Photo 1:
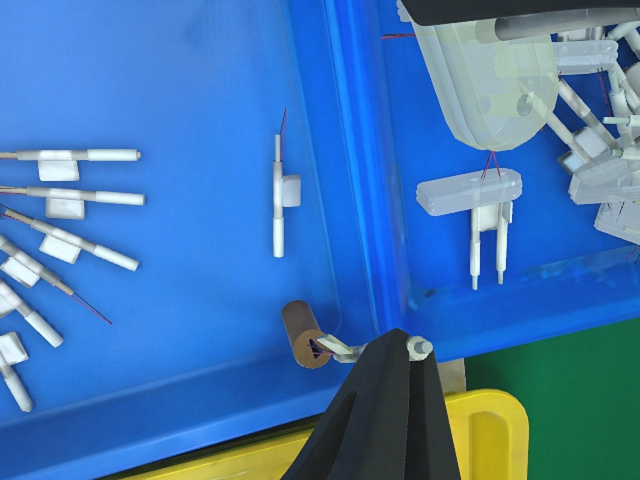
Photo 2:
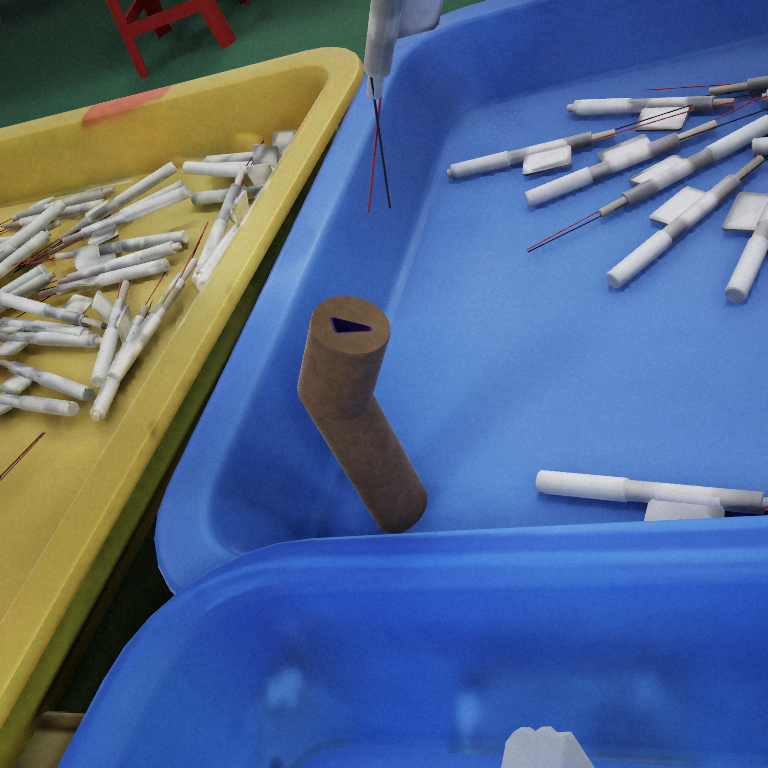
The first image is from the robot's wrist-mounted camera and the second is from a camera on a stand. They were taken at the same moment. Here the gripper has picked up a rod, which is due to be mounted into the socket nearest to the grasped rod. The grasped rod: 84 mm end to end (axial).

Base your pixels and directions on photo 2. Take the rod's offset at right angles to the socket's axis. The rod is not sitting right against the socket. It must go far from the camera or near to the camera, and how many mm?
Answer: Near to the camera, by 3.0 mm.

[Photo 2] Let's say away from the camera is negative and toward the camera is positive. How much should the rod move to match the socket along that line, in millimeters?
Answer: +3.0 mm

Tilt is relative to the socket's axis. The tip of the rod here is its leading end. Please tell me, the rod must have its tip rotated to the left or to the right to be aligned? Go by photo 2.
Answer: To the left.

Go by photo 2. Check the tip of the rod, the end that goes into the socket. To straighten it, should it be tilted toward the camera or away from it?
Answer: Toward the camera

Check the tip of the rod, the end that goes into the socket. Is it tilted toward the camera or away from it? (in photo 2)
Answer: Away from it
